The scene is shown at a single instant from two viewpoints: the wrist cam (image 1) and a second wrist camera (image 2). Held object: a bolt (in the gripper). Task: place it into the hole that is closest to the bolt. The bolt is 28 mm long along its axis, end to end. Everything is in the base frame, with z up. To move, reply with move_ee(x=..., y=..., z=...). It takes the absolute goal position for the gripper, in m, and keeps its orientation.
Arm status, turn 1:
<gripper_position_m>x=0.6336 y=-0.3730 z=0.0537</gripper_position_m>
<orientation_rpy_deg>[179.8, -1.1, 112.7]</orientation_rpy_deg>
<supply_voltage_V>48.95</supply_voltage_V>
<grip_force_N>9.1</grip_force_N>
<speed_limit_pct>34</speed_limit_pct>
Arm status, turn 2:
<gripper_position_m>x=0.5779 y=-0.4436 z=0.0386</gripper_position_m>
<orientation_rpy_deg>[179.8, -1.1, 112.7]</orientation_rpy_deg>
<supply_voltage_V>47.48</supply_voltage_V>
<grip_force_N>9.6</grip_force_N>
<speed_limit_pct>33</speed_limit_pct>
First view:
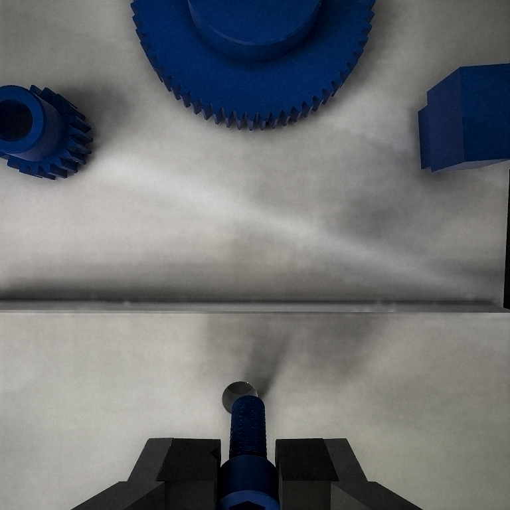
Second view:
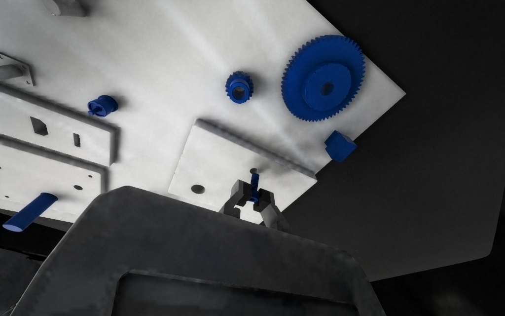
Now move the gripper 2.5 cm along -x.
move_ee(x=0.5529, y=-0.4436, z=0.0386)
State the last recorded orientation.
[179.8, -1.1, 112.7]
